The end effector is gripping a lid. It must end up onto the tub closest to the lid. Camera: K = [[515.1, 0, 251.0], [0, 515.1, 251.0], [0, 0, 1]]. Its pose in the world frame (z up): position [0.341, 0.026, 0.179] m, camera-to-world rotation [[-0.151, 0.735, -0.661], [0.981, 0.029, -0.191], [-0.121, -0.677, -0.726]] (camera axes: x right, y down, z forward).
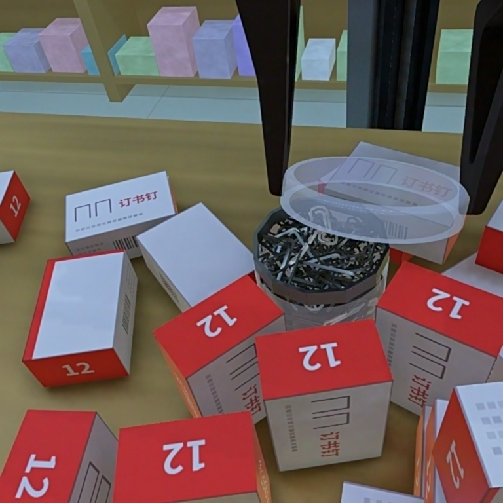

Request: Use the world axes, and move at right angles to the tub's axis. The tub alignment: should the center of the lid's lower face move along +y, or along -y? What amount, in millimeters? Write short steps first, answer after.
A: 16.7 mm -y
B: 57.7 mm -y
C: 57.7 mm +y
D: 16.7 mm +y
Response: Move right ≈ -16.4 mm, along [-0.03, 1.00, 0.00]
Move farther from the camera ≈ 8.8 mm, along [-1.00, -0.03, 0.00]
y: -16.4 × 1.0 + 8.8 × -0.03 = -16.7 mm
Answer: A
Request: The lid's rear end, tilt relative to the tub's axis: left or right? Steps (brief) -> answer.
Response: Bottom at (369, 206)
10 mm back along its center line: (374, 175)
If it were straight, that would be at (371, 181)
The difference has a component of 3.9 px right
At about 3.42 px/mm, that's 3.9 / 3.42 = 1.1 mm
Its rear end leans asin(1.1 / 10) = 6° that way, so its bottom points left
Answer: Right
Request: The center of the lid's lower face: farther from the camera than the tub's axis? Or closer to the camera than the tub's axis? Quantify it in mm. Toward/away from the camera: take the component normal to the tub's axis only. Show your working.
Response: Bottom at (369, 206), tub at (319, 240)
Gap along the axis ≈ 24.1 mm
Pushed straight on, it lands at (366, 258)
Its miss has a component of 18.2 px closer to the camera
Scale that way ≈ 2.08 px/mm
Offset = 18.2 / 2.08 = 8.8 mm
Answer: Closer, 8.8 mm
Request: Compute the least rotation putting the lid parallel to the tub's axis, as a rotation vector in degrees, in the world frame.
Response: [6, 23, 0]
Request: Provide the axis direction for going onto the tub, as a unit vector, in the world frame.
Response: [0.00, 0.00, -1.00]
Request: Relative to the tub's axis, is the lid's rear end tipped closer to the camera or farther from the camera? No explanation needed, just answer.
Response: Farther
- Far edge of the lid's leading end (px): (362, 180)
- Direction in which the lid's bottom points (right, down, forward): [-0.05, 0.91, 0.42]
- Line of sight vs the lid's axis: 71°
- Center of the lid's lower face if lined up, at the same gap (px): (317, 189)
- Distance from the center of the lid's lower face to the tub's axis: 18.6 mm
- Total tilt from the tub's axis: 24°
